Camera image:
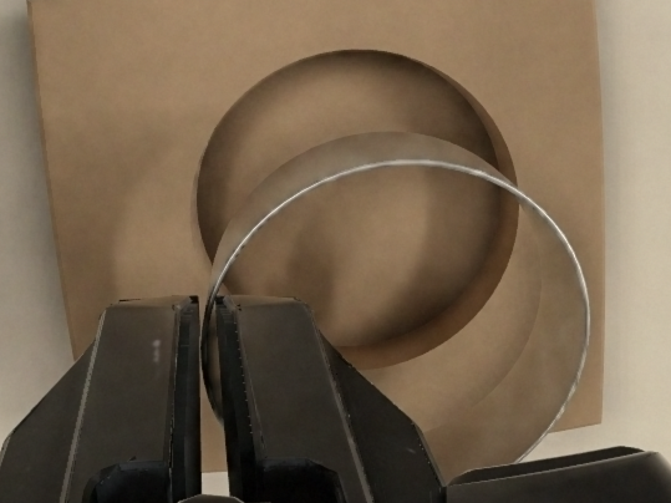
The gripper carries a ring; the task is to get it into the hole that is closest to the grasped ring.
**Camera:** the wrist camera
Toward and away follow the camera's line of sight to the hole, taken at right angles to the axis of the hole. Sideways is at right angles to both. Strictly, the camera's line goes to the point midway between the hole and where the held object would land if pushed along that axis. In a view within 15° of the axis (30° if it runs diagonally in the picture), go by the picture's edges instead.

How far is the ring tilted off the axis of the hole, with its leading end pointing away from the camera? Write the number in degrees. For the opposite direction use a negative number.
-3

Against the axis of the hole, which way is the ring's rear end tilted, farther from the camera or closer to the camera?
Farther

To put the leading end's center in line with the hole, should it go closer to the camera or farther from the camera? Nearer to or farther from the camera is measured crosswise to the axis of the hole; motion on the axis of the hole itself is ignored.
Closer

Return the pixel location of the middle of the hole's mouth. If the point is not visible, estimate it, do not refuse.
[357, 217]

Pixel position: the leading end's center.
[382, 299]

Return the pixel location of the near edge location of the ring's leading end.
[319, 144]

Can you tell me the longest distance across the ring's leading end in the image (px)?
339 px

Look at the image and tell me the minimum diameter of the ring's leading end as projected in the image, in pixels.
307 px

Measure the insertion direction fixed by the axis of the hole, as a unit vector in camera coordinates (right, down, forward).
[-0.03, -0.08, 1.00]

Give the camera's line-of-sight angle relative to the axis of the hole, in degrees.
14°

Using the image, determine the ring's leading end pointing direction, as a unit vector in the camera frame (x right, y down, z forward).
[-0.05, -0.14, 0.99]

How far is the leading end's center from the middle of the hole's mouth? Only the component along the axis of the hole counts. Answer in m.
Hard to tell when looking along the axis: roughly 0.0050 to 0.0180 m. A side view would settle it.

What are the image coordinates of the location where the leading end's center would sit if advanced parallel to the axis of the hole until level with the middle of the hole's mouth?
[371, 272]

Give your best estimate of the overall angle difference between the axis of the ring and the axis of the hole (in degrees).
3°
